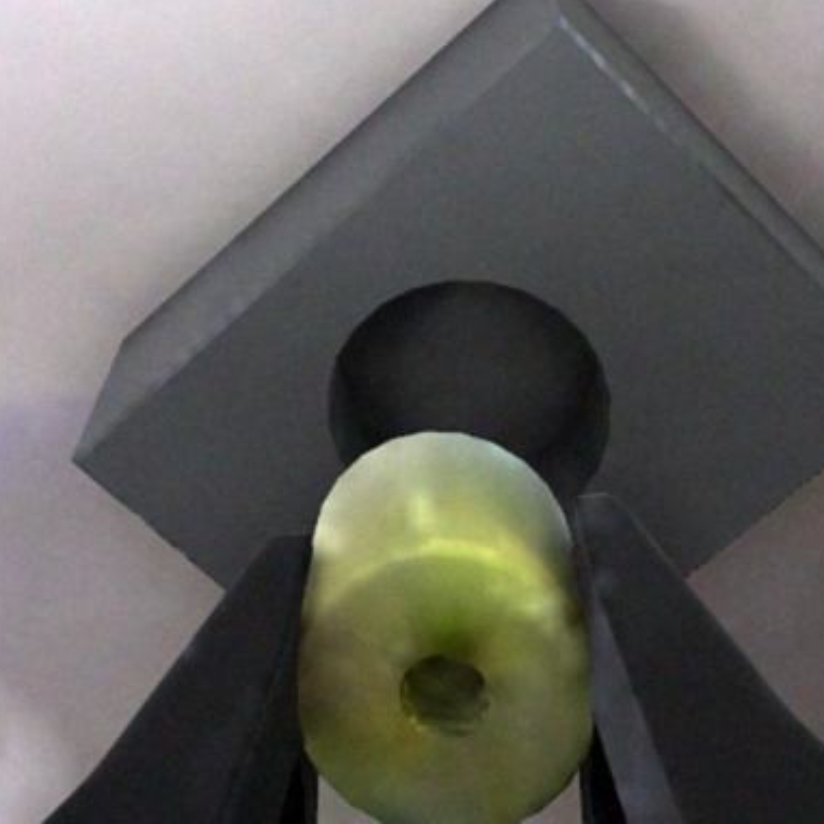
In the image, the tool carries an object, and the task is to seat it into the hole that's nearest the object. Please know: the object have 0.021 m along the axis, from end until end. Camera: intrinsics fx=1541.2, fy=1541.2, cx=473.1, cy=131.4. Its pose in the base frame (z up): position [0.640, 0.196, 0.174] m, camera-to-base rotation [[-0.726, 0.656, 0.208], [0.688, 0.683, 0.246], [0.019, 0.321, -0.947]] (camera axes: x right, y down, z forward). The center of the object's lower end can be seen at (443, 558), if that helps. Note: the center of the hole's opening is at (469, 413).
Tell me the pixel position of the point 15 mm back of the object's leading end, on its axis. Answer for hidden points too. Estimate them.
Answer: (443, 647)

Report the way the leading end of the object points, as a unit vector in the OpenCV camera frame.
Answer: [-0.02, -0.12, 0.99]

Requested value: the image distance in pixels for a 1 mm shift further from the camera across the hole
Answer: 9.9

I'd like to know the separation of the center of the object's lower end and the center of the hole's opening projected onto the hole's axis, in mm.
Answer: 23.1

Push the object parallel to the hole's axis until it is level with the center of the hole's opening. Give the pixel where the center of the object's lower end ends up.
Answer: (443, 409)

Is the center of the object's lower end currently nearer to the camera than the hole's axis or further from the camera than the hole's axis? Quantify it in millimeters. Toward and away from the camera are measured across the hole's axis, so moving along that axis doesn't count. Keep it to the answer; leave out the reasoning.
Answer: 0.4 mm nearer

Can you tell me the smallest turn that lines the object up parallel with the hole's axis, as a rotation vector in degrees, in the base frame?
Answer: [-9, 8, 0]

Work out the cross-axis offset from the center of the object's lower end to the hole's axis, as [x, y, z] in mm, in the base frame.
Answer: [-1.4, 1.9, 0.0]

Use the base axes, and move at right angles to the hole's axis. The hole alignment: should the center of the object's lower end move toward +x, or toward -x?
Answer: -x

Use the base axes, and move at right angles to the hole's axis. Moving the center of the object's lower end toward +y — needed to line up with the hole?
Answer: yes

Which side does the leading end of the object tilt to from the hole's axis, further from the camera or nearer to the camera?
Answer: further

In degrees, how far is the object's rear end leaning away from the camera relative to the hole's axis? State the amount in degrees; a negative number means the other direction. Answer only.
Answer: -12

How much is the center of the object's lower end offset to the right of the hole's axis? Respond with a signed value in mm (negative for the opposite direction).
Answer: -2.3

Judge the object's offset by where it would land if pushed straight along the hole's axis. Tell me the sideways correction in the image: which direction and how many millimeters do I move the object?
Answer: Right, 2.3 mm
